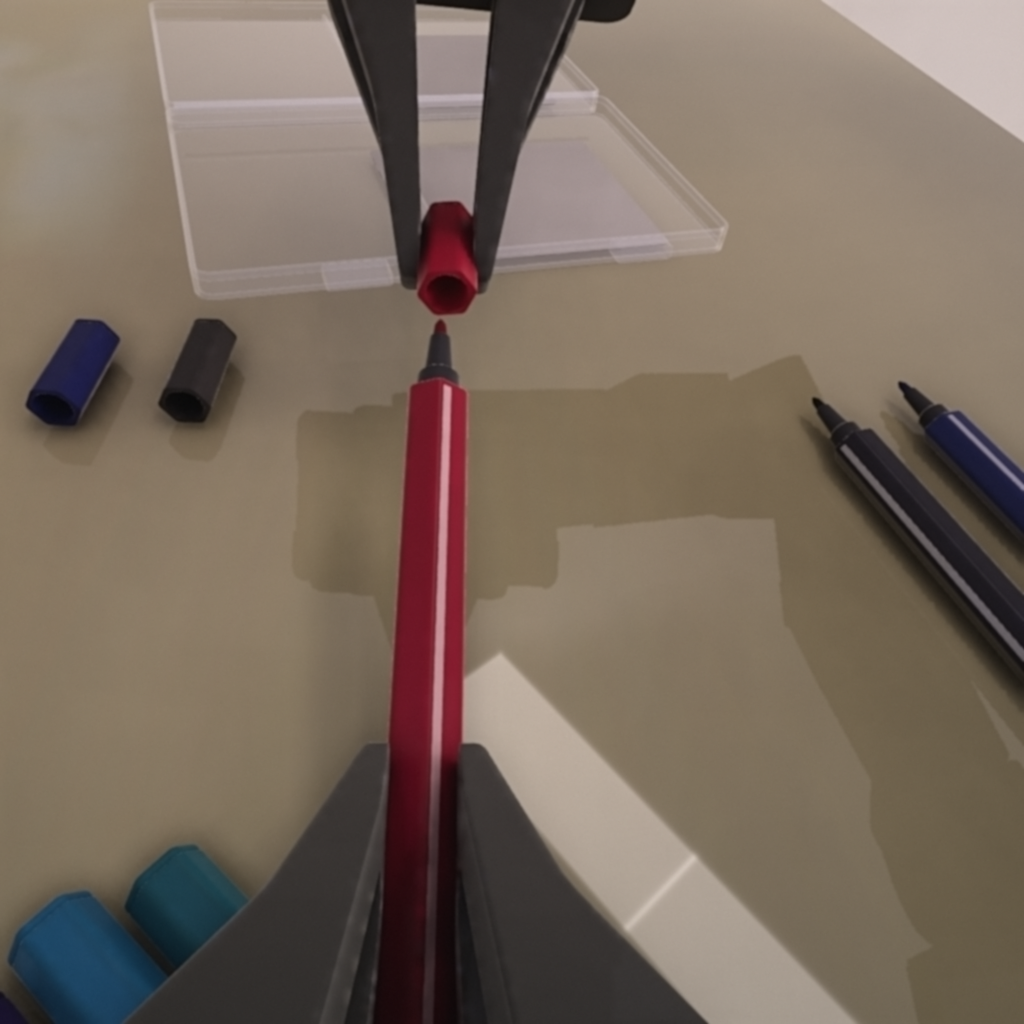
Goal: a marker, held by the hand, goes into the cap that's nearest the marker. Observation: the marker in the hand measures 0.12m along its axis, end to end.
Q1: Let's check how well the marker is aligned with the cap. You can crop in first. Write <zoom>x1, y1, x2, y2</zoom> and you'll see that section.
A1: <zoom>310, 210, 570, 470</zoom>
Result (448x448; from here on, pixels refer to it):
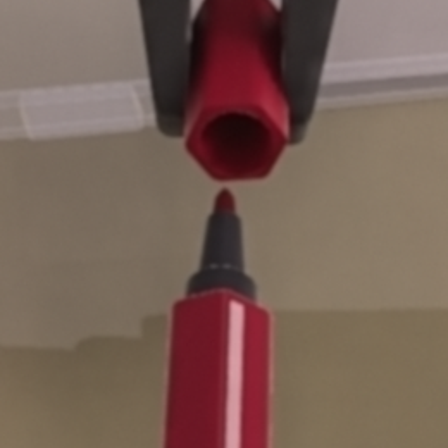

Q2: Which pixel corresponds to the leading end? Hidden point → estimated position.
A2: (225, 187)

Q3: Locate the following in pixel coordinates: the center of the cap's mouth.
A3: (236, 144)

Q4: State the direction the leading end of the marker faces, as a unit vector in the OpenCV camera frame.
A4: [-0.02, -0.87, 0.49]

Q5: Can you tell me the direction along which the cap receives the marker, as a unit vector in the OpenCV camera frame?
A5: [-0.04, -0.76, 0.64]

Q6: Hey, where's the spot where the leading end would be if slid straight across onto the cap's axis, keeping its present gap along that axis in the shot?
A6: (234, 208)

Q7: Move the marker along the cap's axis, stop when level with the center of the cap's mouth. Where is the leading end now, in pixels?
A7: (227, 123)

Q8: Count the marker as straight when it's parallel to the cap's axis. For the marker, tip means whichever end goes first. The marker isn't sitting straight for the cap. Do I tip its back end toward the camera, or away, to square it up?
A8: Toward

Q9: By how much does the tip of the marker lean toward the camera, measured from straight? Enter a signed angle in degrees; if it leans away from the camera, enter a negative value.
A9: 11°

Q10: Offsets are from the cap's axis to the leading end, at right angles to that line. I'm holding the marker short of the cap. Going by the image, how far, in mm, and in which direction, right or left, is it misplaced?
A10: 1.1 mm, left

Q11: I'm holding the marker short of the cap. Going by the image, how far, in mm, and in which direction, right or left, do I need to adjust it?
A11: 1.1 mm, right

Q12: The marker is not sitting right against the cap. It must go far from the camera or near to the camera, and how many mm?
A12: Far from the camera, by 2.6 mm.

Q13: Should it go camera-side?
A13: No.

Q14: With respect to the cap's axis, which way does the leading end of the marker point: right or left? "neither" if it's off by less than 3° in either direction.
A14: neither
